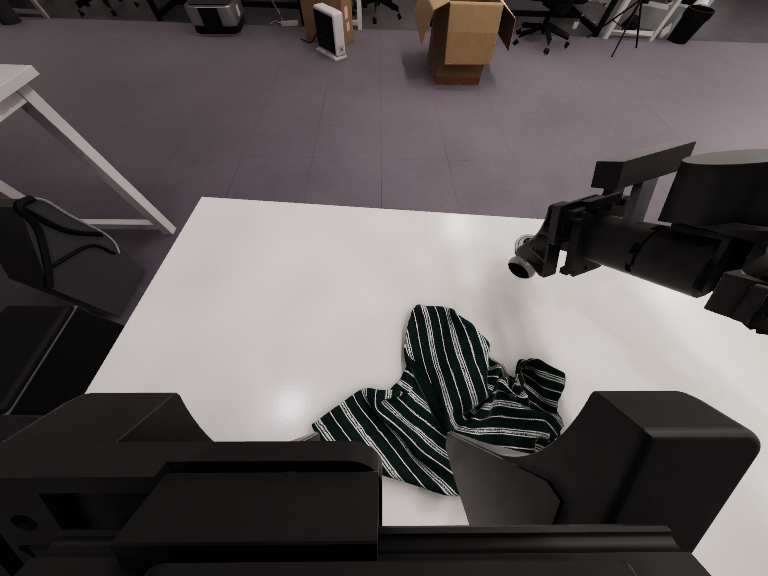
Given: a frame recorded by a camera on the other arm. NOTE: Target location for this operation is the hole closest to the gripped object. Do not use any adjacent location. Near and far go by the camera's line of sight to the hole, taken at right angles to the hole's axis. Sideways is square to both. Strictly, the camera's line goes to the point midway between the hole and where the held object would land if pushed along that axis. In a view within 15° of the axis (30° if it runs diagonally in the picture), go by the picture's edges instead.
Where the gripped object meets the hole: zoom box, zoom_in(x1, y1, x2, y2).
zoom_in(470, 230, 570, 330)
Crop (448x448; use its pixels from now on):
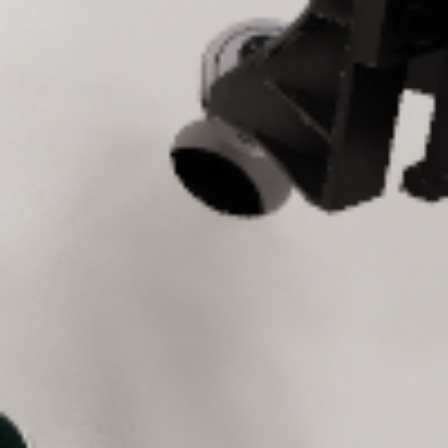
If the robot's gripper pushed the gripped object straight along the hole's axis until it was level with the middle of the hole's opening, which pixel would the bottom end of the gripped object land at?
(195,173)
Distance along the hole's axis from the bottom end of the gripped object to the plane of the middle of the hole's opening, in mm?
Unclear from this far: probably 6 to 62 mm. A closer look would help.
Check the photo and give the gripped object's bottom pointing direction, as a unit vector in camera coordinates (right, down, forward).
[-0.05, 0.35, 0.94]
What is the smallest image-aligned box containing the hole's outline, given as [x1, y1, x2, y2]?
[170, 116, 294, 217]
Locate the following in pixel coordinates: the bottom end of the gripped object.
(258,103)
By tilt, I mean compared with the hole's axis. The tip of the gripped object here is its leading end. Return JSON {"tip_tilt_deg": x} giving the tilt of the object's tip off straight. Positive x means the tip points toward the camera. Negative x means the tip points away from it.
{"tip_tilt_deg": -5}
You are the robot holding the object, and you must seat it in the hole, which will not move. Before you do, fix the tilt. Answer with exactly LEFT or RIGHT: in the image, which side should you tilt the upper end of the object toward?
LEFT
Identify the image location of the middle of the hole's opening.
(232,165)
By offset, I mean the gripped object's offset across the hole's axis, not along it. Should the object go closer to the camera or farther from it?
Farther
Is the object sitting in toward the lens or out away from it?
in
